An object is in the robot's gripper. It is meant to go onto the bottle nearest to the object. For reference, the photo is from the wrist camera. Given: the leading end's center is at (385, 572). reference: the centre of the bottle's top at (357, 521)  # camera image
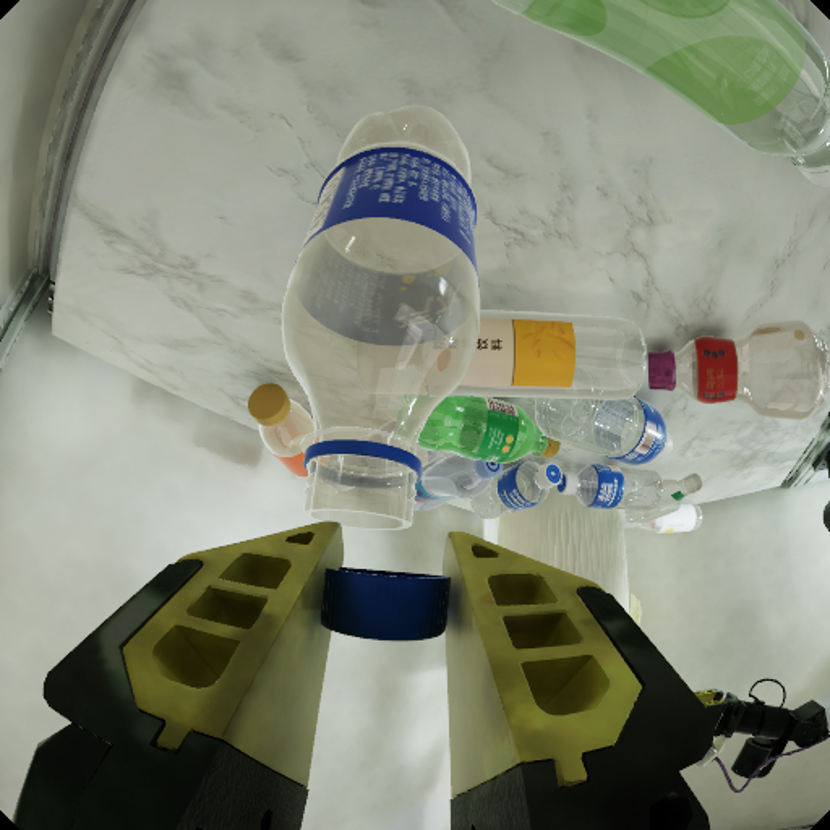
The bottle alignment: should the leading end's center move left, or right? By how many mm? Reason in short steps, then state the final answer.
Leading end at (385, 572), bottle at (357, 521)
Gap along the axis ≈ 11.1 mm
Pushed straight on, it lands at (389, 523)
Its miss has a component of 32.7 px right
Scale that way ≈ 4.46 px/mm
Offset = 32.7 / 4.46 = 7.3 mm
Answer: 7.3 mm left
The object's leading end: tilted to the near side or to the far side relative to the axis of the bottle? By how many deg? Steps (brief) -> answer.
If it were straight, the object would be seen about 88° from end-on
It's seen about 92° from end-on
Its tail end leans 92 - 88 = 4° to the far side, so its leading end points to the near side
Answer: 4° to the near side
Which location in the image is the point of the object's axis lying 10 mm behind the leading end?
(382, 617)
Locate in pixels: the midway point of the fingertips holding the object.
(388, 544)
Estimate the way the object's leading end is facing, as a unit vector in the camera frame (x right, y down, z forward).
[0.07, -0.93, 0.36]
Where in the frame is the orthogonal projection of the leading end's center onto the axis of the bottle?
(352, 569)
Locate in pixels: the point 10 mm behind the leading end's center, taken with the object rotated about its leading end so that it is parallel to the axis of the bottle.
(381, 617)
